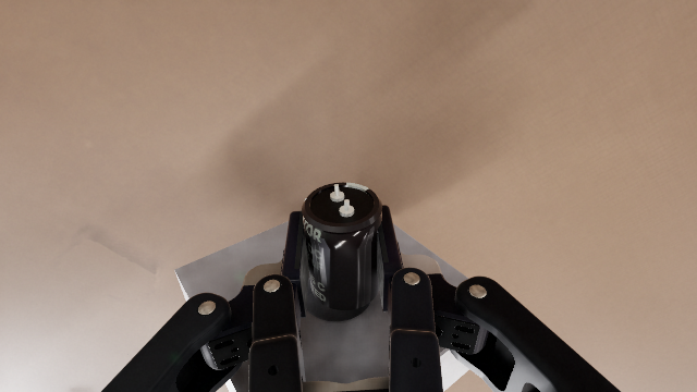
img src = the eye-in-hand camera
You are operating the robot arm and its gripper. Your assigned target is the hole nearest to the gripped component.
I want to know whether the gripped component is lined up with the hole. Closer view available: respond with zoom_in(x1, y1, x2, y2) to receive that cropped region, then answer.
zoom_in(260, 140, 470, 350)
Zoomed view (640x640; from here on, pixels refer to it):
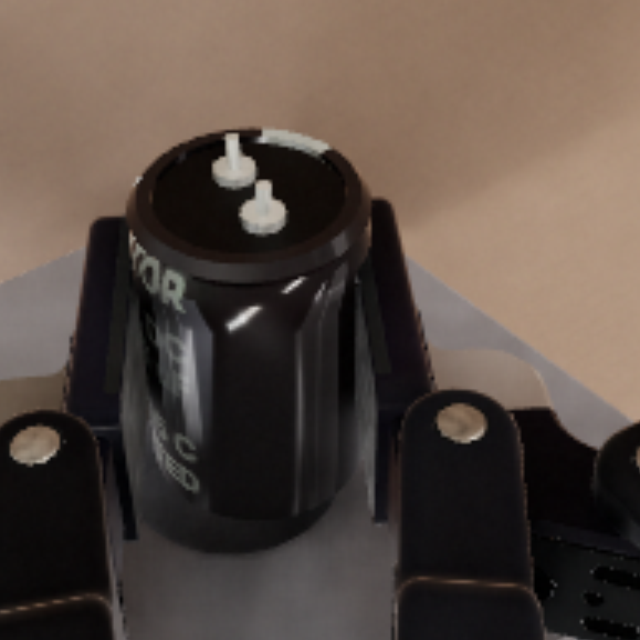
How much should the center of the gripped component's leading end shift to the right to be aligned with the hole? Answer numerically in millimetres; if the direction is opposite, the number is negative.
-4
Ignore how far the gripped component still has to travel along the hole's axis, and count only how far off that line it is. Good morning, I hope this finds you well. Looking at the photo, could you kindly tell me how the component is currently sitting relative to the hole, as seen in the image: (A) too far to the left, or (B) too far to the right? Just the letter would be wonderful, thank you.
B
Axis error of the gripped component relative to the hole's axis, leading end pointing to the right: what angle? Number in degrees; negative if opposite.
1
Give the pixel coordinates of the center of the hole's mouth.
(233, 463)
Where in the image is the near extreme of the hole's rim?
(235, 554)
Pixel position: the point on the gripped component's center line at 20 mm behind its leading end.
(255, 335)
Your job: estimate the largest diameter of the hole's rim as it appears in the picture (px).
217 px
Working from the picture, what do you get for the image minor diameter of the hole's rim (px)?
168 px
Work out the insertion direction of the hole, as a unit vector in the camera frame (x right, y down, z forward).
[0.02, 0.83, 0.56]
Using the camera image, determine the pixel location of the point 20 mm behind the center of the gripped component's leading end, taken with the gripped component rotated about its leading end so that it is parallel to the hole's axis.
(256, 333)
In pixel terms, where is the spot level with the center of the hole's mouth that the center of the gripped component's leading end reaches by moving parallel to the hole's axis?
(260, 450)
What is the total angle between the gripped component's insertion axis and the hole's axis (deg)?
1 degree
